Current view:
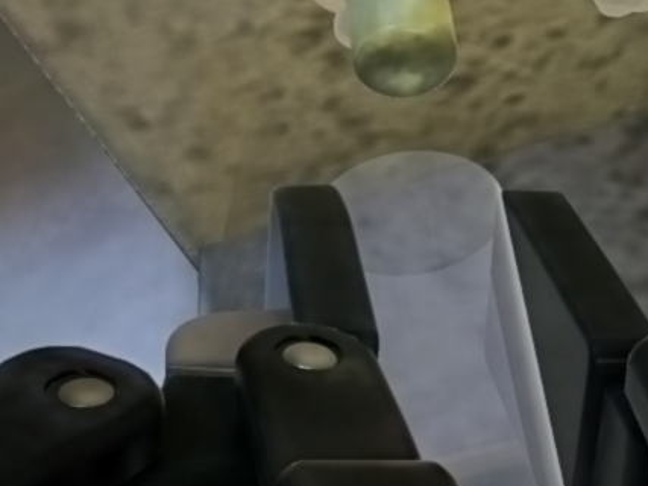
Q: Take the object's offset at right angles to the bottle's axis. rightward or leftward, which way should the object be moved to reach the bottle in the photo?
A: rightward
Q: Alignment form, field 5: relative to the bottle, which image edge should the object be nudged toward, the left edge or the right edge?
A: Right edge
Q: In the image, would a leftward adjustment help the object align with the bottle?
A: No
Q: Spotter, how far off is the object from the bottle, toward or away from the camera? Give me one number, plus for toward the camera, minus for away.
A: -9.0 mm
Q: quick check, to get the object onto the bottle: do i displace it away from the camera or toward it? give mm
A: toward the camera, 9.0 mm
